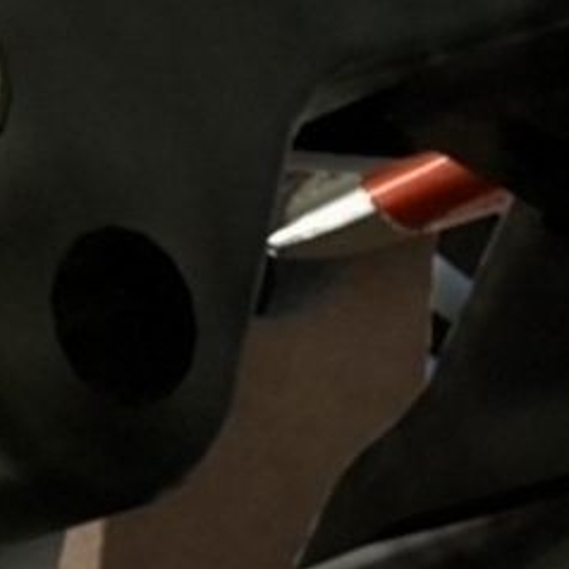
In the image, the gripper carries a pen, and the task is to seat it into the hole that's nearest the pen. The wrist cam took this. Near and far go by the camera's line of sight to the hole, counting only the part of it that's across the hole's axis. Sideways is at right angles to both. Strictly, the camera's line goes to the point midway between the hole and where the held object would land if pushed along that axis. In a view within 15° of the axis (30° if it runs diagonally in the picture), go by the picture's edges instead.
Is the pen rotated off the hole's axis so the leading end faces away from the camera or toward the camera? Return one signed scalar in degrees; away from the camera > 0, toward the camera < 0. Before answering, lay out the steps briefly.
If it were straight, the pen would be seen about 17° from end-on
It's seen about 47° from end-on
Its tail end leans 47 - 17 = 30° away from the camera, so its leading end points toward the camera
Final answer: -30
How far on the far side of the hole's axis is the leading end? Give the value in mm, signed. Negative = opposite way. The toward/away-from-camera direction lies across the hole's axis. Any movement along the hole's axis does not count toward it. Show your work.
Leading end at x=274, y=236, hole at x=269, y=240
Gap along the axis ≈ 3.7 mm
Pushed straight in, it lands at x=262, y=242
Its miss has a component of 6.8 px toward the camera
Scale that way ≈ 11.63 px/mm
Offset = 6.8 / 11.63 = 0.6 mm
Final answer: -0.6
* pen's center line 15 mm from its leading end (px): x=399, y=172
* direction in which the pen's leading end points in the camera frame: [-0.68, 0.40, 0.61]
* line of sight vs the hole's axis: 17°
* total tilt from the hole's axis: 30°
